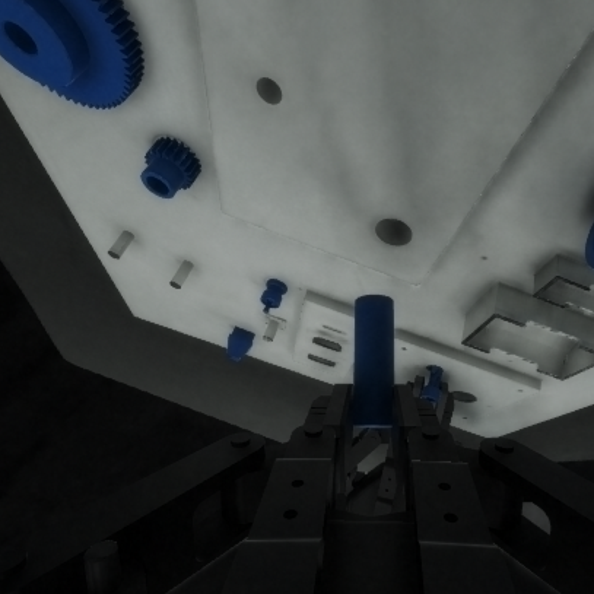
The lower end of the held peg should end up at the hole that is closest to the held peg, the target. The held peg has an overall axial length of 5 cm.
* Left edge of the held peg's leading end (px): (354, 299)
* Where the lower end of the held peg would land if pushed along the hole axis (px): (393, 239)
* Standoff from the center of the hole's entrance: 33.6 mm
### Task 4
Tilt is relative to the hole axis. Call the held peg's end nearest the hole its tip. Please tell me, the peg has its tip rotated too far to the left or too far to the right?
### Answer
Too far to the left.
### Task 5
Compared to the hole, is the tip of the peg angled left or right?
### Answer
Left.
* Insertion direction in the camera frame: [0.26, -0.83, 0.49]
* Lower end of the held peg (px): (374, 300)
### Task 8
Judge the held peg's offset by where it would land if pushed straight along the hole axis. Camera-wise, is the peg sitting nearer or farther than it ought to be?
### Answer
farther
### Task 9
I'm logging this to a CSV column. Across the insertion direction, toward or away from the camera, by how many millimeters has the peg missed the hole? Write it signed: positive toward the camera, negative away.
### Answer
-4.5
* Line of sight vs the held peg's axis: 71°
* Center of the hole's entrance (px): (393, 232)
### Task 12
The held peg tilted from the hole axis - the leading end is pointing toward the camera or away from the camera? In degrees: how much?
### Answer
12° toward
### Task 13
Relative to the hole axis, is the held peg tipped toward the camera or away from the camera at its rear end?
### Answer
Away
